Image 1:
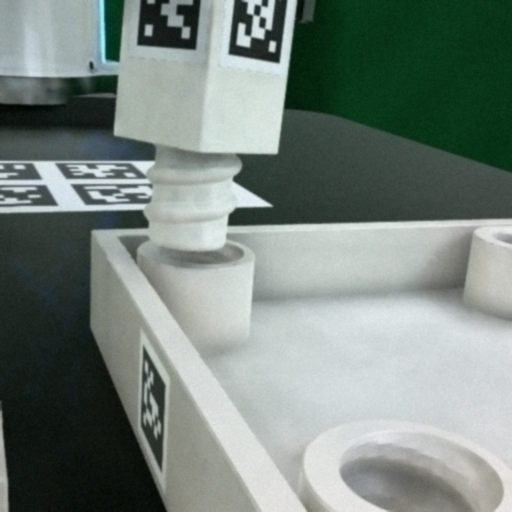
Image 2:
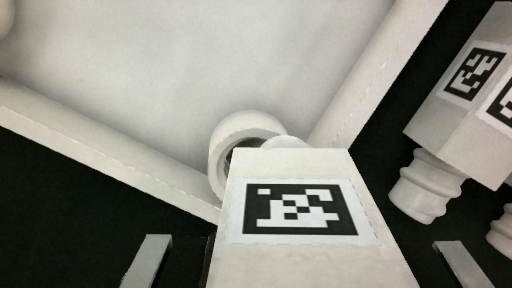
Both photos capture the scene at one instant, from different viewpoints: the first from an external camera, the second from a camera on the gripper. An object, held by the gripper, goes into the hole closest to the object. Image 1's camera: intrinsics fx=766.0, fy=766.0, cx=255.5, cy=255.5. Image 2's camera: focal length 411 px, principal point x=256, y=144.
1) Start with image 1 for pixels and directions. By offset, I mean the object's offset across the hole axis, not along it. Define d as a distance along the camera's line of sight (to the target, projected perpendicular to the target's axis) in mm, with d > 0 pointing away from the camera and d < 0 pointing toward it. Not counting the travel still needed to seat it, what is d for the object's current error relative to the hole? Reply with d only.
-10.7
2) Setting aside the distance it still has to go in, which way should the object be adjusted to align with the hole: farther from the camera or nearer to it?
Farther
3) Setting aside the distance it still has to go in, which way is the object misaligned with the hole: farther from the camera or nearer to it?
Nearer
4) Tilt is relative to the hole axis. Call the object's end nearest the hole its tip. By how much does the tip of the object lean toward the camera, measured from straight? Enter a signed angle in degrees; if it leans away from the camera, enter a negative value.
5°
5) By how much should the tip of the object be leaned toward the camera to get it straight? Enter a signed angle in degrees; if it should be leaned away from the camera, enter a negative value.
-5°
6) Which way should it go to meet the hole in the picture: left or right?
Right
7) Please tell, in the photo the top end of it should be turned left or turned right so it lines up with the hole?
left
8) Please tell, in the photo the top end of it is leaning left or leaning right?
right
